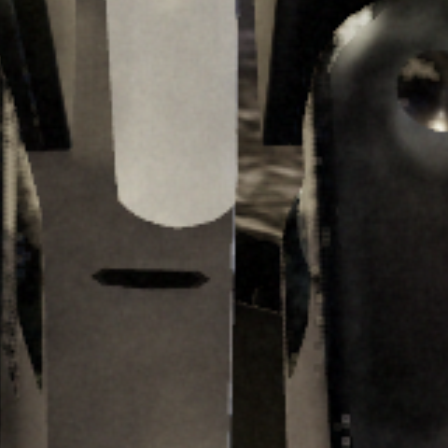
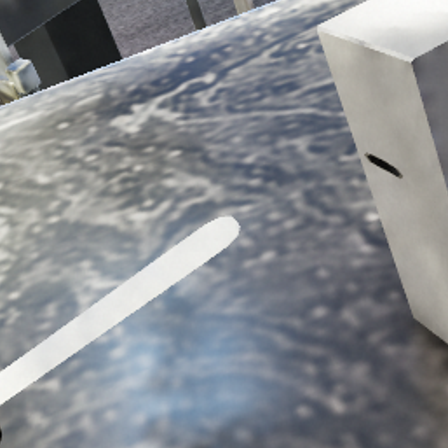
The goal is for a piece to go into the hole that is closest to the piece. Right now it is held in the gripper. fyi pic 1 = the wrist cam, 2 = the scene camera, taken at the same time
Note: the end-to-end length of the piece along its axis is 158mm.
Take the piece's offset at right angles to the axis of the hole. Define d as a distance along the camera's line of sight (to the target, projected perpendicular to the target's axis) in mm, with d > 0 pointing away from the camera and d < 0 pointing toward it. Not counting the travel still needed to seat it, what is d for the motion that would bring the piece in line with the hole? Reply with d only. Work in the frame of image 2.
-3.4

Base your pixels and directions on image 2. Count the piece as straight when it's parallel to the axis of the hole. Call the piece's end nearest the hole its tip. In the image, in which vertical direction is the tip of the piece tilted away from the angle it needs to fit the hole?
Up

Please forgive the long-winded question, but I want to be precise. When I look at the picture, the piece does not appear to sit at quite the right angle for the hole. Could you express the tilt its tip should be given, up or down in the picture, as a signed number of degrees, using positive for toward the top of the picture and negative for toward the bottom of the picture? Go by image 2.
-7°

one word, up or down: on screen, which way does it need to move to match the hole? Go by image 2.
down

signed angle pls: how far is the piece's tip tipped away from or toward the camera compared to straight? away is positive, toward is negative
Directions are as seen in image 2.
-3°
